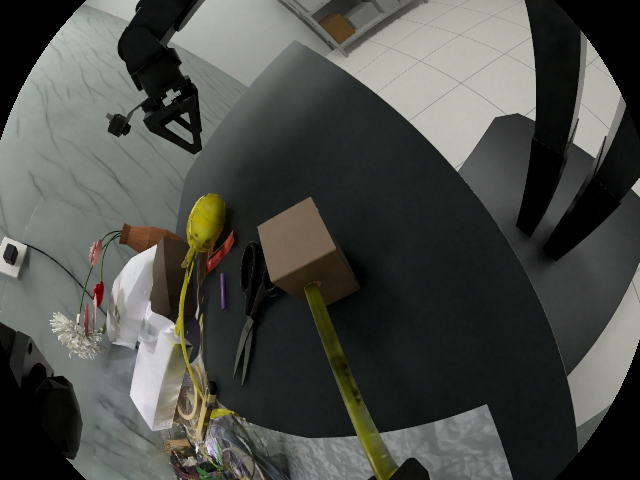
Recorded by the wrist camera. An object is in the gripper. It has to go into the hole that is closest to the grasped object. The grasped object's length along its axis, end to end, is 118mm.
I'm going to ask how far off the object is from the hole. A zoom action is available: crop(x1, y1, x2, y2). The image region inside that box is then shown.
crop(270, 250, 370, 350)
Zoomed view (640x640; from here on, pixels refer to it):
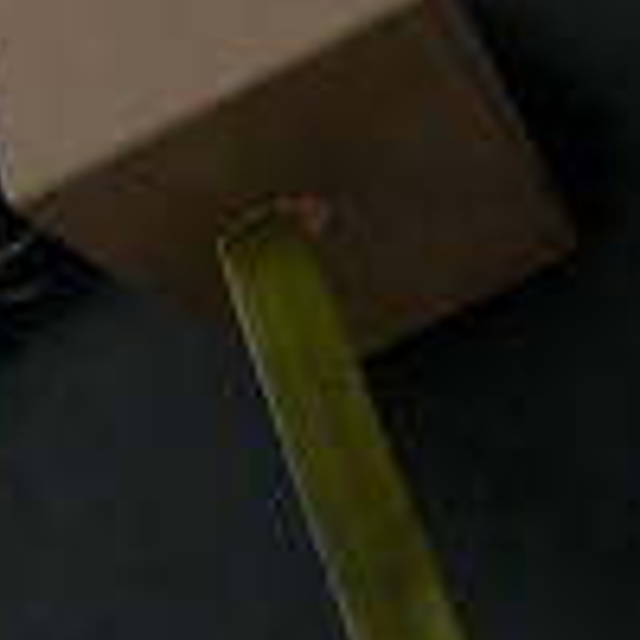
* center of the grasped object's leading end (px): (256, 225)
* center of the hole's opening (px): (275, 228)
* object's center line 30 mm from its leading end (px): (376, 543)
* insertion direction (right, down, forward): [-0.34, -0.75, 0.57]
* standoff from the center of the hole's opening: 3.1 mm
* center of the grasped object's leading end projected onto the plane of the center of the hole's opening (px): (244, 194)

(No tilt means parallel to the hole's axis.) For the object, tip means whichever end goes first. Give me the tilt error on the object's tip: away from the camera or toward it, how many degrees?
Away from the camera, 8°

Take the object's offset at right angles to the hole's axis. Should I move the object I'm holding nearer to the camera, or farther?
I should move it farther.

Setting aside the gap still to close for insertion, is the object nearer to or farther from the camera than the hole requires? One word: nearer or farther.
nearer
